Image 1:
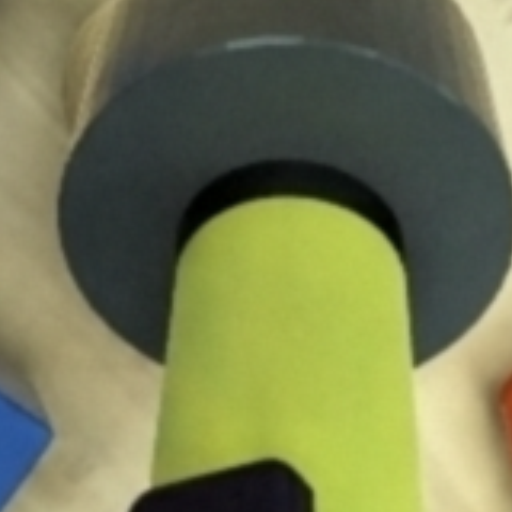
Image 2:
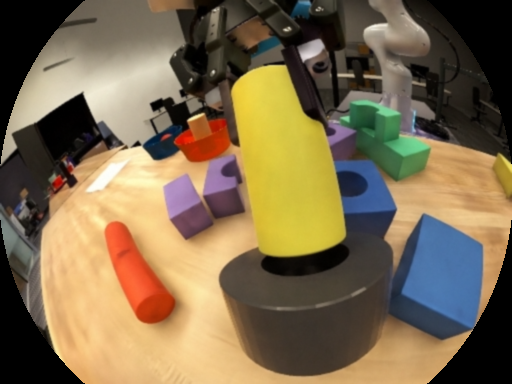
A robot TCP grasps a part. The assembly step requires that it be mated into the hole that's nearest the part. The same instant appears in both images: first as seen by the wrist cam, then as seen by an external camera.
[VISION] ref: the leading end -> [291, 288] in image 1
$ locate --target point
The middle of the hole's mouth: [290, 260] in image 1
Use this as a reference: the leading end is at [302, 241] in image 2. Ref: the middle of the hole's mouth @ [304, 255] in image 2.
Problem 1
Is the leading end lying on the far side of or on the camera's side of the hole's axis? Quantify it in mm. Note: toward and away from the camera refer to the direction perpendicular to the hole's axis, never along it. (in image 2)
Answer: 0 mm
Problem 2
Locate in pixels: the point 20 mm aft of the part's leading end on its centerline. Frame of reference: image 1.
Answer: [290, 383]
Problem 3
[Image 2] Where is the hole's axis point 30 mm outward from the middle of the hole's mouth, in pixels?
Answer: [293, 189]
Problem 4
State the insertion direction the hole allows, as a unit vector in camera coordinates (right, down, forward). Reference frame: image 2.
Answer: [0.18, 0.98, -0.04]
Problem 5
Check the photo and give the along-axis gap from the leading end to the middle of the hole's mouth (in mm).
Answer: 7
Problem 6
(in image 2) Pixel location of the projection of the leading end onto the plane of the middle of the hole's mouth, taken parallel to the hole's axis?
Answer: [304, 255]
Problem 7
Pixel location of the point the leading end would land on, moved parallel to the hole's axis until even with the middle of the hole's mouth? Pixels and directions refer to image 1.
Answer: [291, 260]
